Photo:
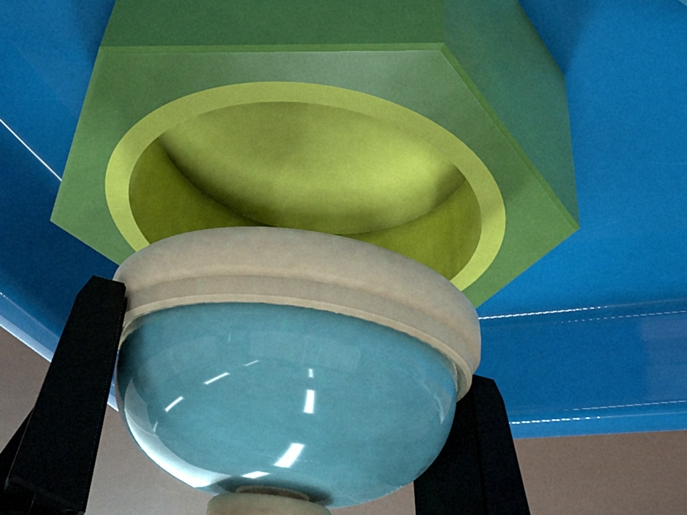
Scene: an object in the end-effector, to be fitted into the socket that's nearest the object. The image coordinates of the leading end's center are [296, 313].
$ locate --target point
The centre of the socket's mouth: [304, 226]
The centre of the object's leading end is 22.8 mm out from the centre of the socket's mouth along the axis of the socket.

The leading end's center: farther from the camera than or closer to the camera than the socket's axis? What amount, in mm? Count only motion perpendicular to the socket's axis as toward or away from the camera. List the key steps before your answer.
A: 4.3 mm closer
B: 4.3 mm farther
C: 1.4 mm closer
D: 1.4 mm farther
Leading end at [296, 313], socket at [304, 226]
Gap along the axis ≈ 22.8 mm
Pushed straight in, it lands at [309, 214]
Its miss has a component of 12.5 px closer to the camera
Scale that way ≈ 2.89 px/mm
Offset = 12.5 / 2.89 = 4.3 mm
Answer: A
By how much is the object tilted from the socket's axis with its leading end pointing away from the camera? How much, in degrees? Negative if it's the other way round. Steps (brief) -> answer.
If it were straight, the object would be seen about 61° from end-on
It's seen about 67° from end-on
Its rear end leans 67 - 61 = 6° farther from the camera, so its leading end points closer to the camera
Answer: -6
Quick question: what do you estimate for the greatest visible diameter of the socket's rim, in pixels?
354
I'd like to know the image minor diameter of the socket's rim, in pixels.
208
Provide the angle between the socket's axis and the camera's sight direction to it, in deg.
55
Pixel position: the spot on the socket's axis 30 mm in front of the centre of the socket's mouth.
[287, 358]
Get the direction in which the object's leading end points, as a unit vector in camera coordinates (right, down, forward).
[0.10, -0.89, 0.46]
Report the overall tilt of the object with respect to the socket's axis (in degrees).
6
